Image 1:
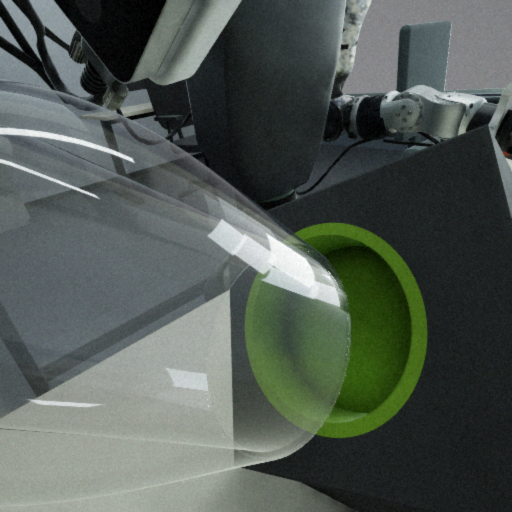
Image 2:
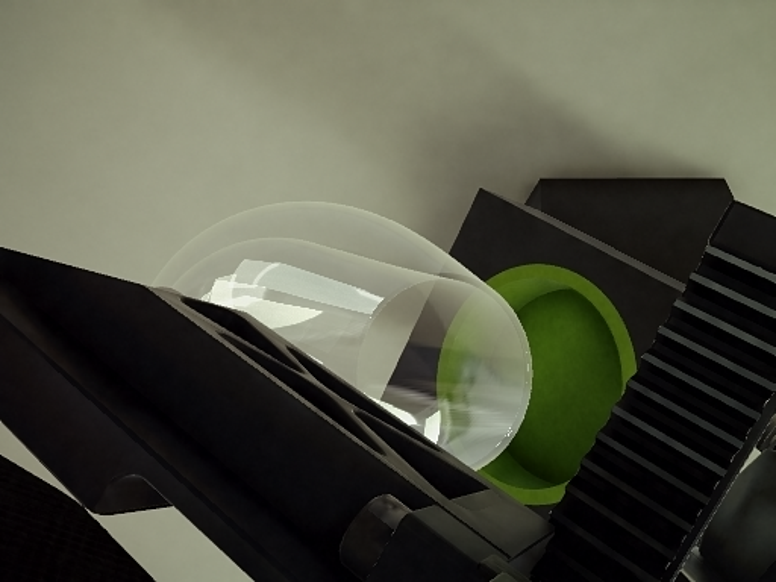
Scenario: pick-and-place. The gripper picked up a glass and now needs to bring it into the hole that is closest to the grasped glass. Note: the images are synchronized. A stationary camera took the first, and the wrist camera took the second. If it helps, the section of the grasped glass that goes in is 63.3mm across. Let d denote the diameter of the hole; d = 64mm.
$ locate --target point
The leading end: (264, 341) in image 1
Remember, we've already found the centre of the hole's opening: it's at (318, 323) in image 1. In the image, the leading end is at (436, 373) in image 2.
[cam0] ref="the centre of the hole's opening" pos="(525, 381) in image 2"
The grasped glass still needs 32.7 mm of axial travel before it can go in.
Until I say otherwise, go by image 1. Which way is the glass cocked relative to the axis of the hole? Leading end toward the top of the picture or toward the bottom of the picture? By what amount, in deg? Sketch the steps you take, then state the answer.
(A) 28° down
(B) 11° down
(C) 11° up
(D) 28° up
Leading end at (264, 341)
50 mm back along its center line: (76, 292)
If it were straight, that would be at (76, 342)
The difference has a component of 50.5 px toward the top of the picture
At about 5.49 px/mm, that's 50.5 / 5.49 = 9.2 mm
Its rear end leans asin(9.2 / 50) = 11° that way, so its leading end points toward the bottom of the picture
So: B
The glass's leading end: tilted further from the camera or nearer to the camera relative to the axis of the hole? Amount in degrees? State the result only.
nearer, 7°
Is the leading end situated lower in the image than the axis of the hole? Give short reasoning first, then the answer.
Leading end at (264, 341), hole at (318, 323)
Gap along the axis ≈ 32.7 mm
Pushed straight in, it lands at (328, 340)
Its miss has a component of 16.8 px toward the bottom of the picture
Scale that way ≈ 2.95 px/mm
Offset = 16.8 / 2.95 = 5.7 mm
So: yes
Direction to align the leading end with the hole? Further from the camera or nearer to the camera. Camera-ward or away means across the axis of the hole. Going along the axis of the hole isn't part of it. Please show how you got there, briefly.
Image 1: leading end at (264, 341), hole at (318, 323)
Image 2: leading end at (436, 373), hole at (525, 381)
Let g be the gap along the axis, d the offset away from image 1's camera, and s the offset downward in image 1
s ≈ 5.7 mm
In image 1 it looks 14.4 mm out along the axis: 0.55 g + 0.84 d - 0.03 s = 14.4
In image 2 it looks 24.5 mm out along the axis: 0.58 g - 0.44 d + 0.69 s = 24.5
Solving: g = 32.5 mm, d = -3.9 mm
So: further
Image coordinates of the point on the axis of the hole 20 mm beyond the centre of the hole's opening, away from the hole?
(282, 321)
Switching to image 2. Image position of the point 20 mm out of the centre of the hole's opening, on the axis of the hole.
(484, 377)
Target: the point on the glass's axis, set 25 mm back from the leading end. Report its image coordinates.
(388, 368)
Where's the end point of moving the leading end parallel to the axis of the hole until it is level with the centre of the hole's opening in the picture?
(506, 380)
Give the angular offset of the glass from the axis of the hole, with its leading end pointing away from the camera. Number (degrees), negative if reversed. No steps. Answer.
13
